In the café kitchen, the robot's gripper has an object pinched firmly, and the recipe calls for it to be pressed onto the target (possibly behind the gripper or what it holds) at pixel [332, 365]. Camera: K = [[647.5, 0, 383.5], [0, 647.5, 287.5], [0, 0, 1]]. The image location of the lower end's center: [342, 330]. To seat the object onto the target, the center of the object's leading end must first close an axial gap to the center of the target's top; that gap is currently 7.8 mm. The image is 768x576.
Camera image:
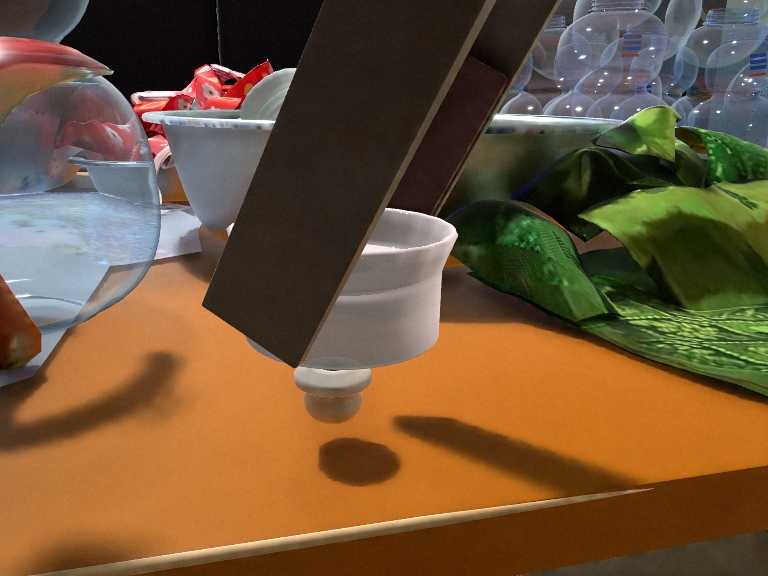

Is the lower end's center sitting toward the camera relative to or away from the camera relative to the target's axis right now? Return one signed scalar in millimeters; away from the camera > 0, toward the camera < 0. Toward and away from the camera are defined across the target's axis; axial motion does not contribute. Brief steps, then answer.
Lower end at [342, 330], target at [332, 365]
Gap along the axis ≈ 7.8 mm
Pushed straight on, it lands at [342, 363]
Its miss has a component of 1.4 px away from the camera
Scale that way ≈ 1.79 px/mm
Offset = 1.4 / 1.79 = 0.8 mm
=> 0.8
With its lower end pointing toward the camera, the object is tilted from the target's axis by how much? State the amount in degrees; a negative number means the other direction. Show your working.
If it were straight, the object would be seen about 70° from end-on
It's seen about 69° from end-on
Its top leans 70 - 69 = 1° toward the camera, so its lower end points away from the camera
=> -1
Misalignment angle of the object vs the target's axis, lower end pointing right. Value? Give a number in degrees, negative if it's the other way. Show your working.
Lower end at [342, 330]
10 mm back along its center line: [343, 286]
If it were straight, that would be at [342, 286]
The difference has a component of 0.2 px right
At about 4.7 px/mm, that's 0.2 / 4.7 = 0.0 mm
Its top leans asin(0.0 / 10) = 0° that way
=> 0
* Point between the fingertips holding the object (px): [320, 286]
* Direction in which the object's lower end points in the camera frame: [-0.02, 0.95, 0.30]
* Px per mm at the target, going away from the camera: 1.8
